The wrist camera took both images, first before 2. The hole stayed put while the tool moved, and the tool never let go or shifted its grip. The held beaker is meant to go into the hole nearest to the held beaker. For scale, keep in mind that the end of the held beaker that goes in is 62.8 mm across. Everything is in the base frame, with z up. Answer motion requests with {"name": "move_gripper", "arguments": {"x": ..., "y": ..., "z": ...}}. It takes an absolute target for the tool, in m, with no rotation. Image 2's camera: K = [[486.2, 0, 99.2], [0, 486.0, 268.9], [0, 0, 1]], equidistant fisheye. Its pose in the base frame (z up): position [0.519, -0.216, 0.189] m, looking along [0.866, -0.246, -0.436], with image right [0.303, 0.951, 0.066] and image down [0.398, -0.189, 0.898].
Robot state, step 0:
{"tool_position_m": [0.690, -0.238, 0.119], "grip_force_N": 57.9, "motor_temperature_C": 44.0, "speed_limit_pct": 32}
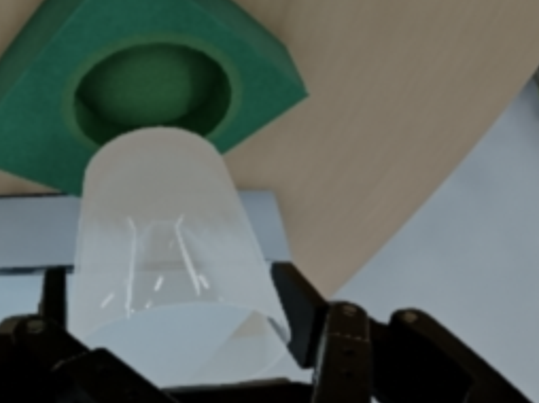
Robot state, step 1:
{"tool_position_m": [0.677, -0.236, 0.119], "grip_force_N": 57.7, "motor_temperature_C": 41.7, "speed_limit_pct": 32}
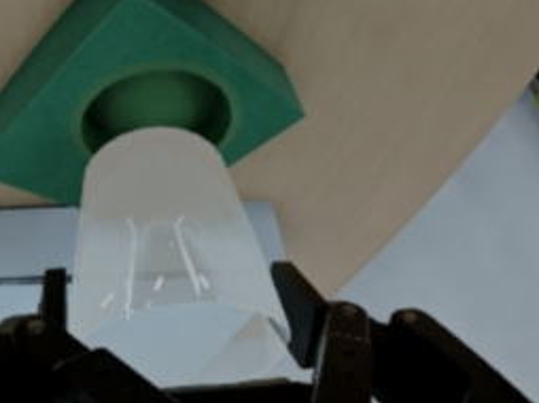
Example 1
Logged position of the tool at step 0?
[0.690, -0.238, 0.119]
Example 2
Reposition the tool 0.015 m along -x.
{"name": "move_gripper", "arguments": {"x": 0.662, "y": -0.236, "z": 0.119}}
